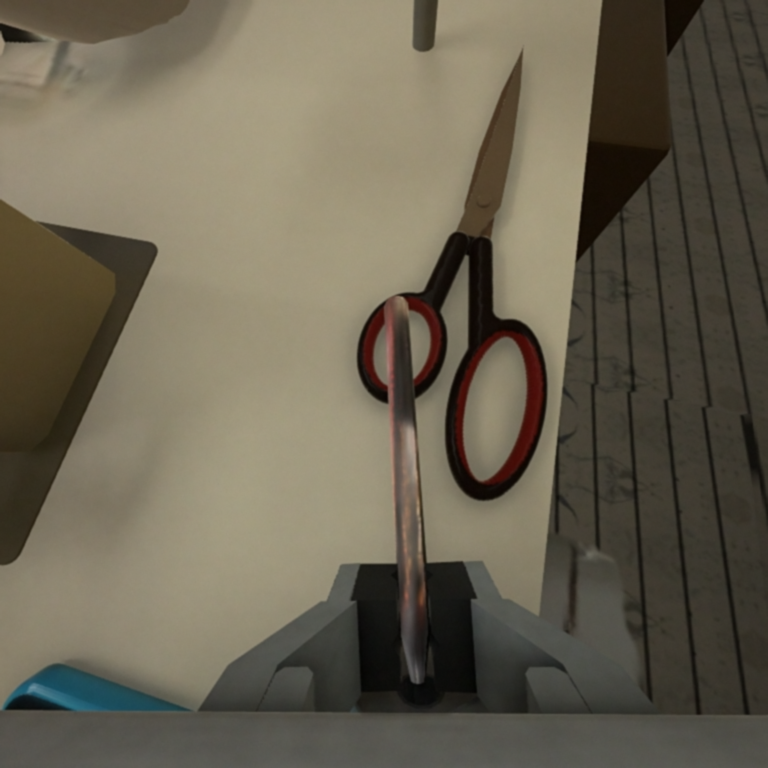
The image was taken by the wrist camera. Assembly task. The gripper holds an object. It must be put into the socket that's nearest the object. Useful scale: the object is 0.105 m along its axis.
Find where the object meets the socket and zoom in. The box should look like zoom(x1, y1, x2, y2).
zoom(340, 530, 550, 740)
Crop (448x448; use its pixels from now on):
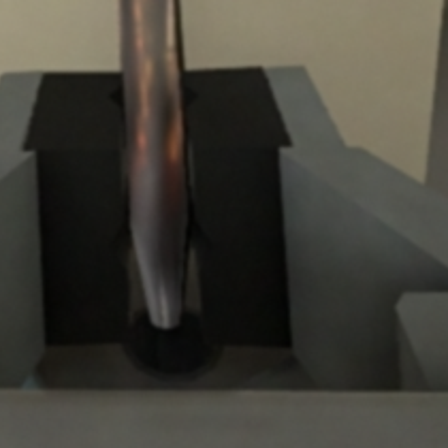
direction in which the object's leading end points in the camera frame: [0.04, 0.93, -0.36]
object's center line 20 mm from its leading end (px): (153, 104)
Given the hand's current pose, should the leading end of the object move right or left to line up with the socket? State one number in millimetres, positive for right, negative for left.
0
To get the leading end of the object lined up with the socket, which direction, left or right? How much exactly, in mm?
0 mm
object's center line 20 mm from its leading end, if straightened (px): (154, 111)
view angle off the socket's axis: 58.3°
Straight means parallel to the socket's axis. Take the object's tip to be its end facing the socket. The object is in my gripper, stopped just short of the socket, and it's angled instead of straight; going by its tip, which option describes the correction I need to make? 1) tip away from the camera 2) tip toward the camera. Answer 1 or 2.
1
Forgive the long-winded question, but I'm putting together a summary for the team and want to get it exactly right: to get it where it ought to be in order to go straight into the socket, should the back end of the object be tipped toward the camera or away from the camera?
Toward
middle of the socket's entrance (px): (170, 339)
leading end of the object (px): (166, 319)
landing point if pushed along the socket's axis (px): (167, 336)
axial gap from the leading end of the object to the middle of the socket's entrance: 2 mm
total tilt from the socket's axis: 7.2°
